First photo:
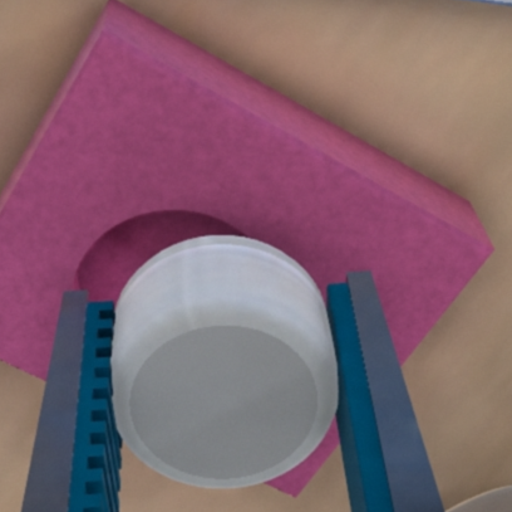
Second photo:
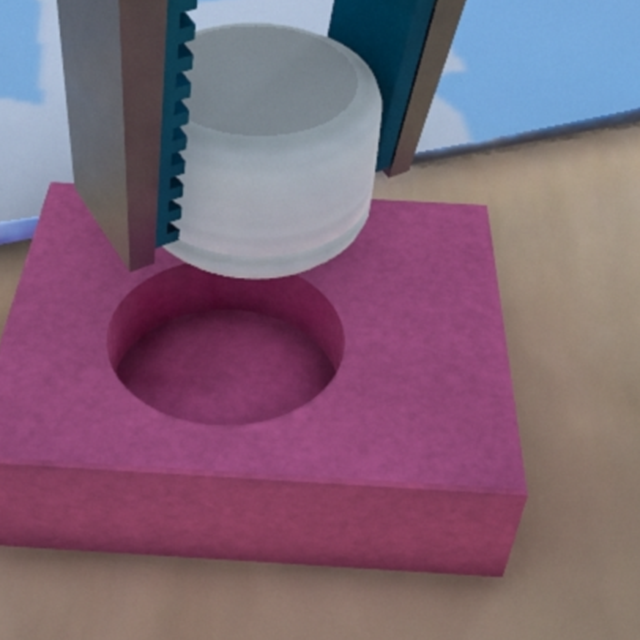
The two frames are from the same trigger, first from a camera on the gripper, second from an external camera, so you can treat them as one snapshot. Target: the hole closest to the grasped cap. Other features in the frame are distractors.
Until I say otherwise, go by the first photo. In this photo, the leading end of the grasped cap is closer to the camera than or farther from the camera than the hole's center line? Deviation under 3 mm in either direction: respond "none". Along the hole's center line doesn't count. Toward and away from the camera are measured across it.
Closer
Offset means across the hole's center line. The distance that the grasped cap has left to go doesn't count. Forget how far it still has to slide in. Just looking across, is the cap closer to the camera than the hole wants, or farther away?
closer
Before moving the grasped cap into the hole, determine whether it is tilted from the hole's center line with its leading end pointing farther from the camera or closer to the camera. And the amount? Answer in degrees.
Closer, 1°
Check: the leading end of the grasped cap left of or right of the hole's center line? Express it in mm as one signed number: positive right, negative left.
7.4
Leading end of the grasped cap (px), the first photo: (219, 321)
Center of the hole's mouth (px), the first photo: (174, 302)
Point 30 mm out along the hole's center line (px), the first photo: (172, 406)
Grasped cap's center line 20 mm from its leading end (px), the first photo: (223, 397)
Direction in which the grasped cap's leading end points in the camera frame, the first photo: [-0.01, -0.48, 0.88]
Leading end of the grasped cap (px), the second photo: (253, 210)
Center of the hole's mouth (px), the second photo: (225, 335)
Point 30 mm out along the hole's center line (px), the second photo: (226, 168)
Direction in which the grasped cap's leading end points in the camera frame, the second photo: [-0.02, 0.70, 0.71]
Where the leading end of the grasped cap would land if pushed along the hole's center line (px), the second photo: (251, 295)
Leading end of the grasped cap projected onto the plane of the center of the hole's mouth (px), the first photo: (217, 270)
